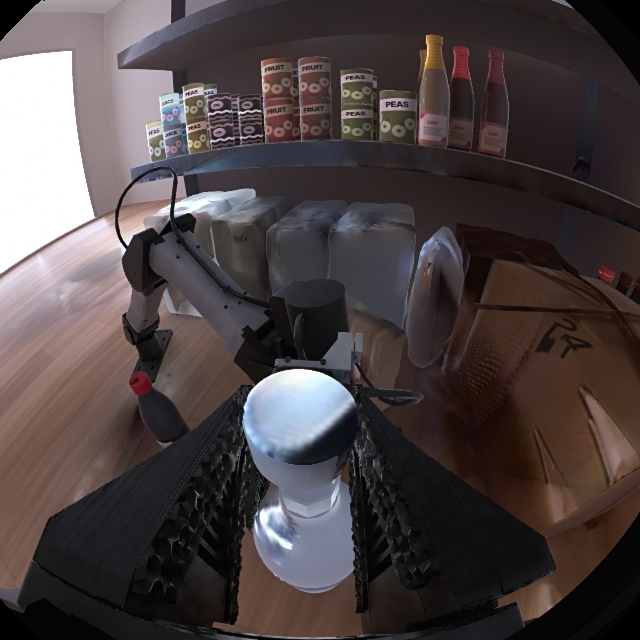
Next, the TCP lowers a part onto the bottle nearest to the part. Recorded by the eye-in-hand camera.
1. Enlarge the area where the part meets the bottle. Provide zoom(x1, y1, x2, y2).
zoom(200, 380, 370, 550)
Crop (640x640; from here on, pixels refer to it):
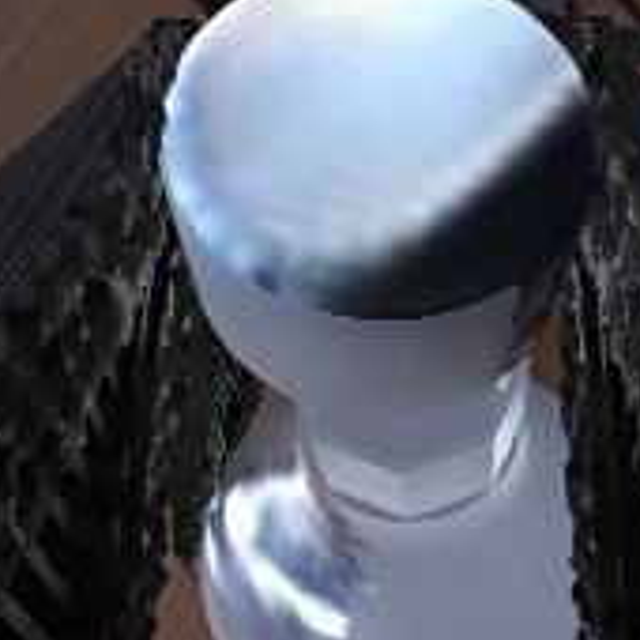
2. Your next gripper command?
Swing the part's top 3.9° left and 2.2° farther from the camera, pivoting on its bottom. Shift the part 3.2 mm farther from the camera. Then push it straight on.
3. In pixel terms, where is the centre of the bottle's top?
[400, 358]
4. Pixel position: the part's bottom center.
[376, 248]
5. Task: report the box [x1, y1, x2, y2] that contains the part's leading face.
[193, 100, 561, 420]
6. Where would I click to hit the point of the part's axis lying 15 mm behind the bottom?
[376, 165]
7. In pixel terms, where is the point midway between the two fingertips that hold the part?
[382, 79]
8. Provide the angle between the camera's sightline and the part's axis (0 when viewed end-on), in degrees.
27.7
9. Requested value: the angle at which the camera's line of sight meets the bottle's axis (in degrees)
23.8
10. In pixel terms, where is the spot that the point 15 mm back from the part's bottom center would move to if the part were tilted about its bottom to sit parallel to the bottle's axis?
[362, 161]
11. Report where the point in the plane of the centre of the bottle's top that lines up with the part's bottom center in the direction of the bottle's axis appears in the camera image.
[399, 383]
